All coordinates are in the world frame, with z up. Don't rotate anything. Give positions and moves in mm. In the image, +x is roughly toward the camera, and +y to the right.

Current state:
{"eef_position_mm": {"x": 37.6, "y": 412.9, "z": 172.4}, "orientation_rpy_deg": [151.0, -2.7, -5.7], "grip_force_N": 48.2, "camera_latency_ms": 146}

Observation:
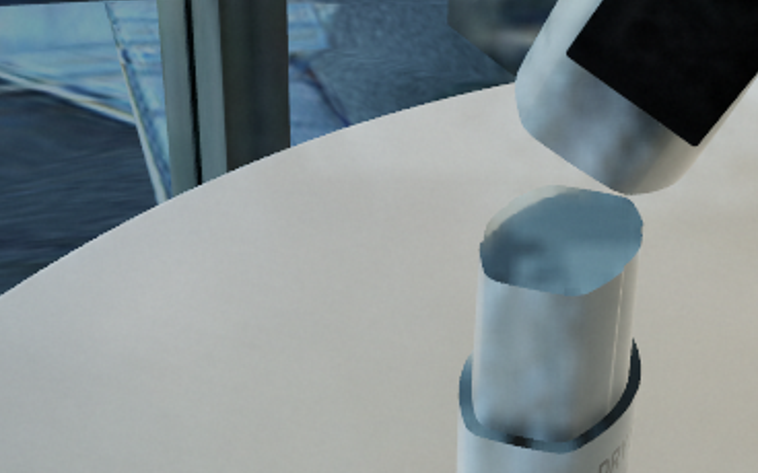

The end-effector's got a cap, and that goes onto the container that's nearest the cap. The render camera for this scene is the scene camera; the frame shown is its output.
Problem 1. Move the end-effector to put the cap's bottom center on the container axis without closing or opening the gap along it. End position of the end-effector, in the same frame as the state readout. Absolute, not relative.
{"x": 38.4, "y": 408.0, "z": 172.4}
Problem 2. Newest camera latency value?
146 ms
